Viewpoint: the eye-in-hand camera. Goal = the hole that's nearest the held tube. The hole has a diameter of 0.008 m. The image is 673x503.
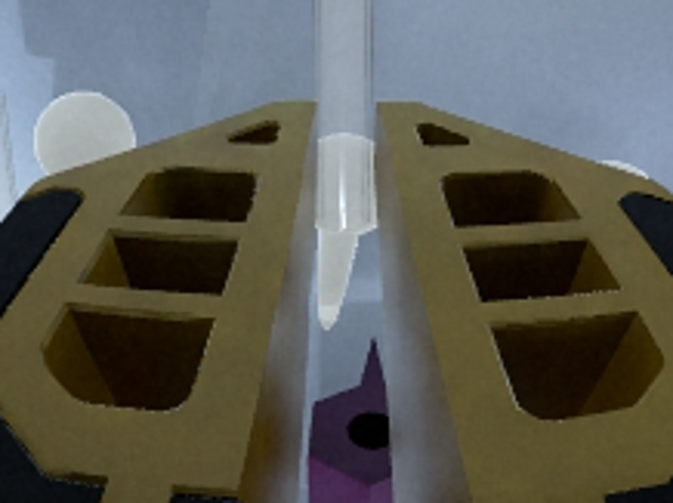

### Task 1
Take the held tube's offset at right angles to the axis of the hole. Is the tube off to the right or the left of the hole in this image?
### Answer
The left
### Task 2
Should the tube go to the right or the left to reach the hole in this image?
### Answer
The right
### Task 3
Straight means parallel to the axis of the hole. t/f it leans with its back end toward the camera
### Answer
false
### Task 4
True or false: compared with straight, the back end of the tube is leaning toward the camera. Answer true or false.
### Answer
false
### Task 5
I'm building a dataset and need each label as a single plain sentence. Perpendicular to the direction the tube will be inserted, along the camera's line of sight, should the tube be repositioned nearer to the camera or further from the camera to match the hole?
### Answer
It should be repositioned nearer to the camera.
